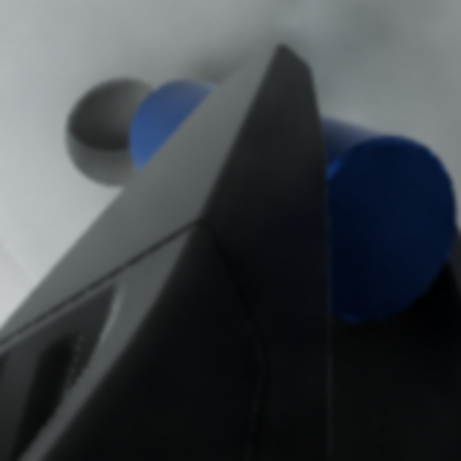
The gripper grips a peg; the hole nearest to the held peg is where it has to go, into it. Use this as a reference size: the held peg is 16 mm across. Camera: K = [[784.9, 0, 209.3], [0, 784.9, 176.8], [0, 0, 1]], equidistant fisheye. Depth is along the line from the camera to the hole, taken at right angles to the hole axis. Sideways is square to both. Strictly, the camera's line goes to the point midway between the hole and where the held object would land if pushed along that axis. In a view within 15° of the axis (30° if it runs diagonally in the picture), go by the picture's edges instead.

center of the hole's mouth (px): (124, 134)
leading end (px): (183, 136)
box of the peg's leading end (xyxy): [128, 79, 236, 193]
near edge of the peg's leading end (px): (158, 86)
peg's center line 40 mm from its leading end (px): (329, 206)
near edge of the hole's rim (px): (99, 84)
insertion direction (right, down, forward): [-0.24, -0.42, 0.87]
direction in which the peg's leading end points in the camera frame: [-0.36, -0.21, 0.91]
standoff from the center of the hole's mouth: 6 mm
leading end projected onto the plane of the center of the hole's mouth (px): (174, 120)
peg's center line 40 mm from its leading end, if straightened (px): (275, 296)

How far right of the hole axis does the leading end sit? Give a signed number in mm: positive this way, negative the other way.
7

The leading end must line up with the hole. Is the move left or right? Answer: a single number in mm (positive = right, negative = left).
-7

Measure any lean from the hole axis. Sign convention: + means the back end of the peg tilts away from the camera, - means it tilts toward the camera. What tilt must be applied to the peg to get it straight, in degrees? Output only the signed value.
+8

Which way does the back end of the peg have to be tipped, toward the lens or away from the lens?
Away from the lens
